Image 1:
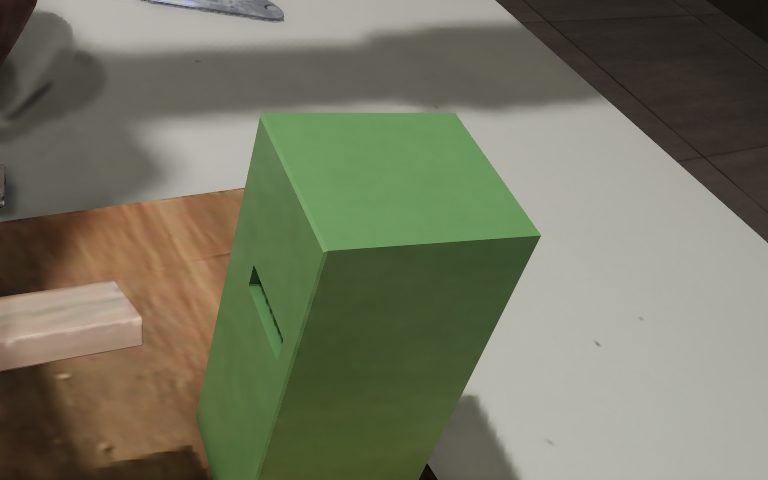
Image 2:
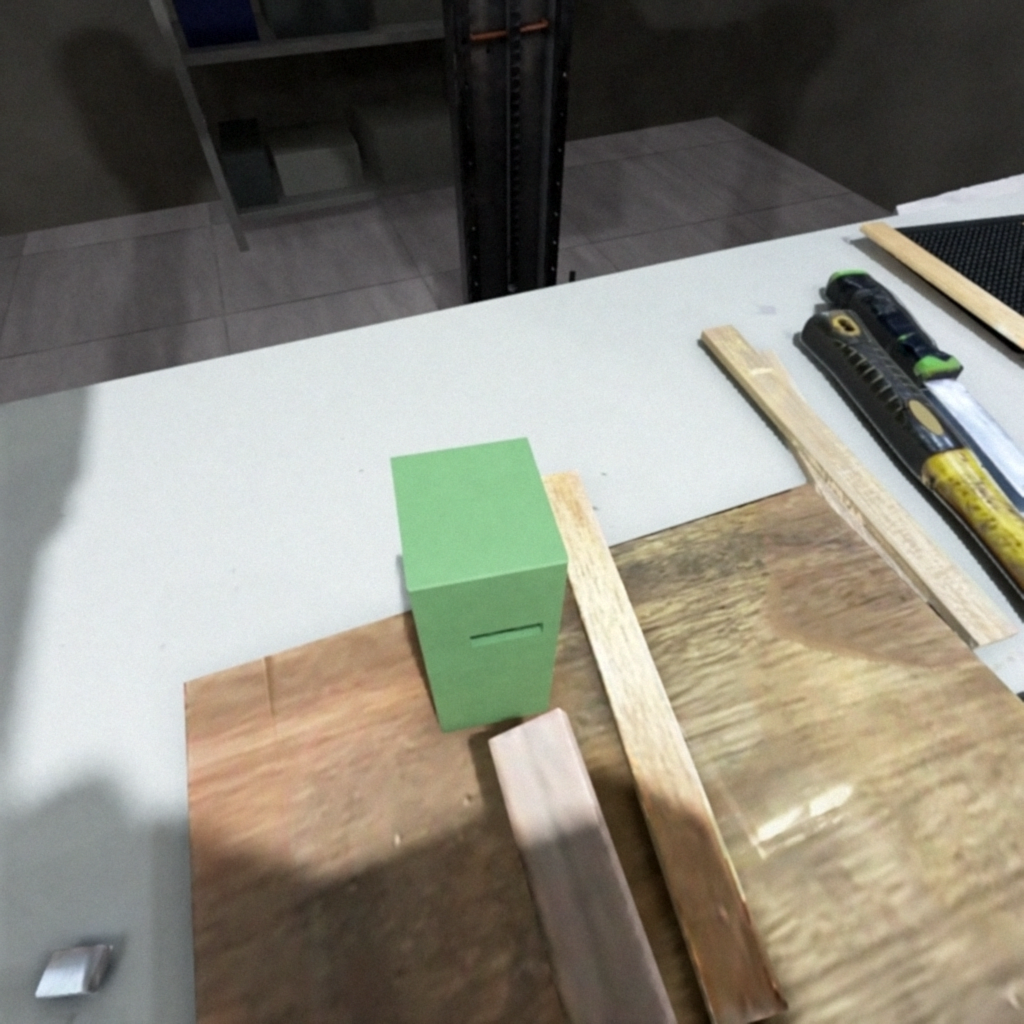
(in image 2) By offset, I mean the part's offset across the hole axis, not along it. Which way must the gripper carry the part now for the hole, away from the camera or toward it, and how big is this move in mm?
Away from the camera, 3.0 mm.
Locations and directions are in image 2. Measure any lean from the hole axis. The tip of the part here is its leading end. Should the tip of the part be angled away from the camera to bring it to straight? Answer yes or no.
yes
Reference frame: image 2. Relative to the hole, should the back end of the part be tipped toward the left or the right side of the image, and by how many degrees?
Toward the left side, 4 degrees
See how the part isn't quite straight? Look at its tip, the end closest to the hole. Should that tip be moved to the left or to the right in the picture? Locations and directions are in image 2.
Right
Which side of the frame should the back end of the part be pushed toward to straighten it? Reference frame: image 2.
Left
